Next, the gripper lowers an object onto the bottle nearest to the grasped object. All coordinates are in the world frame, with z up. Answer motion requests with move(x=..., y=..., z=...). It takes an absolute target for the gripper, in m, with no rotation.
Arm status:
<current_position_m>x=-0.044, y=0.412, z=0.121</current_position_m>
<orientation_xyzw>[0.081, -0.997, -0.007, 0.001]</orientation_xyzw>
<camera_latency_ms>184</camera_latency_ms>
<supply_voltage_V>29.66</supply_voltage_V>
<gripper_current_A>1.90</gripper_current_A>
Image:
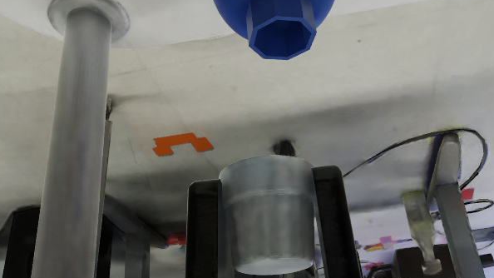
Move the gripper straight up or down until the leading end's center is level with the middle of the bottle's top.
move(x=-0.044, y=0.412, z=0.082)
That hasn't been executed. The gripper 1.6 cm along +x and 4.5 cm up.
move(x=-0.028, y=0.412, z=0.166)
